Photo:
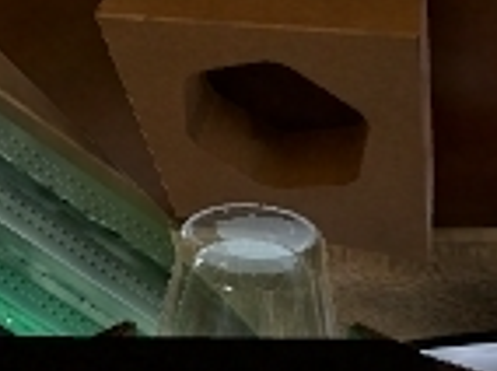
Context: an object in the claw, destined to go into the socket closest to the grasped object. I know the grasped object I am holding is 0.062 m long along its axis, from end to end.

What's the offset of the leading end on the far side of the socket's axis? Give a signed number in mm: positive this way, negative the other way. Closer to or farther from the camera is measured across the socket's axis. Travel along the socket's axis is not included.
34.3
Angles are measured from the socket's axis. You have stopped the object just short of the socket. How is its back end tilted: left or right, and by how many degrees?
Right, 13°
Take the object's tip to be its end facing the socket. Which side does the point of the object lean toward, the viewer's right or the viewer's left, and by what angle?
The viewer's left, 13°
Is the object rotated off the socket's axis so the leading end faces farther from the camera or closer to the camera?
Closer
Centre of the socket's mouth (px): (271, 130)
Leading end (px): (251, 233)
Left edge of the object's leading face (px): (181, 226)
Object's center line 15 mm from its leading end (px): (249, 301)
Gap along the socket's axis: 6.7 mm
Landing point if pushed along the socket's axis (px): (258, 208)
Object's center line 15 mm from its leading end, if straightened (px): (235, 296)
